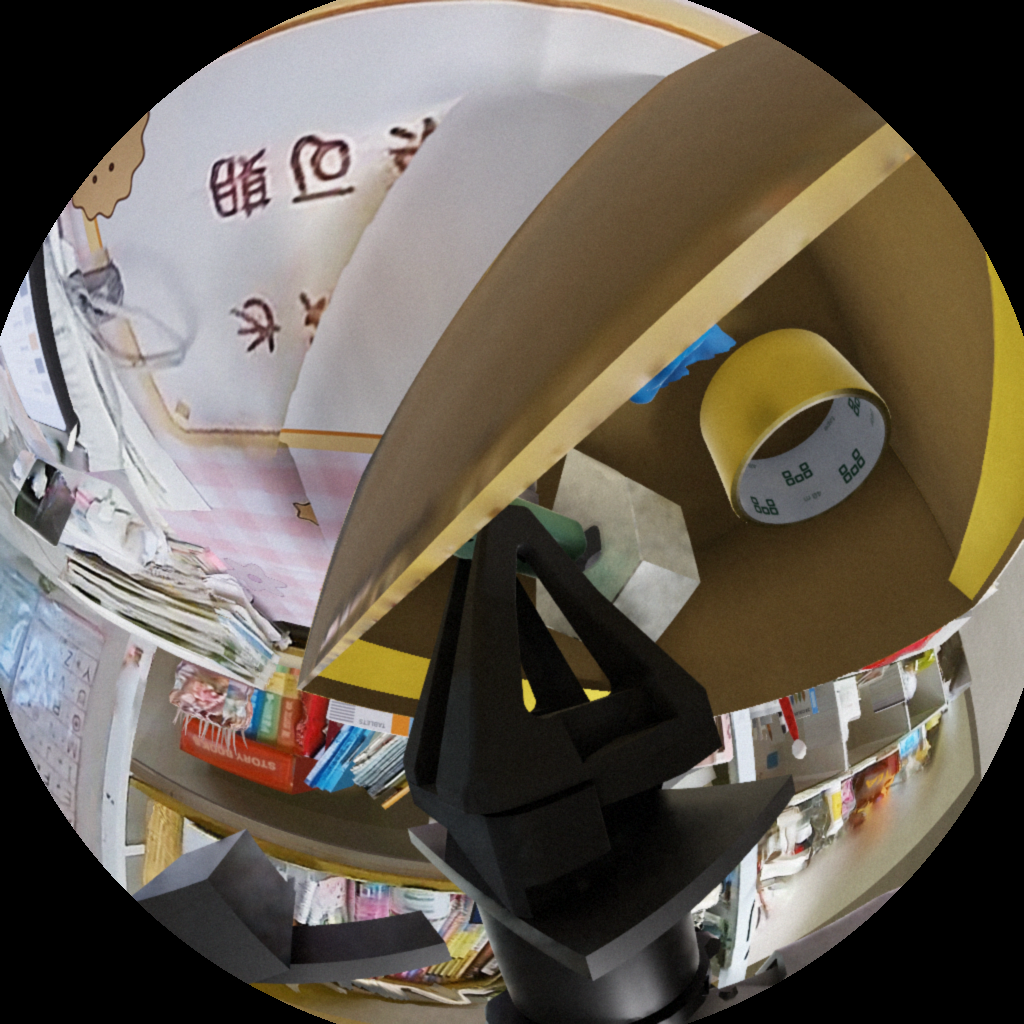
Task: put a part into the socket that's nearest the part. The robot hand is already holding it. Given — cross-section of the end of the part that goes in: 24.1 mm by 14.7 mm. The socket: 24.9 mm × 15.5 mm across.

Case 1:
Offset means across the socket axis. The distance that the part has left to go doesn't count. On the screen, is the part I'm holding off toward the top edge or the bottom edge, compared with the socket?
bottom
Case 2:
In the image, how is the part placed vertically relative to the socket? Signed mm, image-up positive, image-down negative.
-1 mm
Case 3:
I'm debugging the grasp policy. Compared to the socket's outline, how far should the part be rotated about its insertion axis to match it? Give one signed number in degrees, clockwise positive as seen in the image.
12.0°
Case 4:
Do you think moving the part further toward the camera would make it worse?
No
